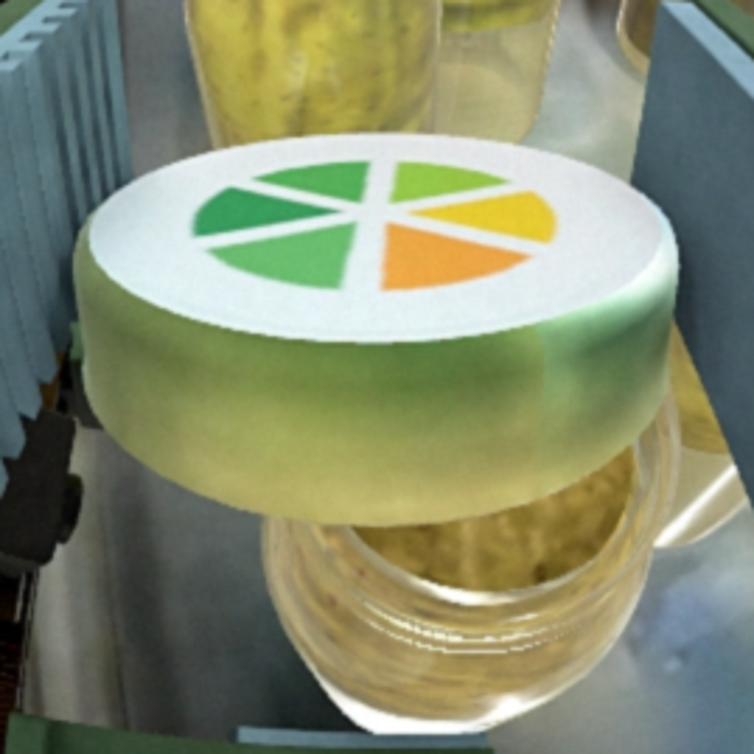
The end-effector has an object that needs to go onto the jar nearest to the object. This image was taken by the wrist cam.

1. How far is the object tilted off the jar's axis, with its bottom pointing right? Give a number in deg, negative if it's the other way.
+5.4
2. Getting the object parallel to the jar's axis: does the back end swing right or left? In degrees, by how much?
5.4 degrees right
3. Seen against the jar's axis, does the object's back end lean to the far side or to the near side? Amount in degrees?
32.8 degrees to the far side
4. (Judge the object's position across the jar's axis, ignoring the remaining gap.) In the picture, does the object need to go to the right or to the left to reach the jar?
It needs to go to the right.
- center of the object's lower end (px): (376, 340)
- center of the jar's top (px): (490, 420)
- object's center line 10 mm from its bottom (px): (375, 238)
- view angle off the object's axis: 61.3 degrees
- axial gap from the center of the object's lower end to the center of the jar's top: 19 mm
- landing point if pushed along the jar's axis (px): (376, 420)
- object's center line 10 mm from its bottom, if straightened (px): (376, 282)
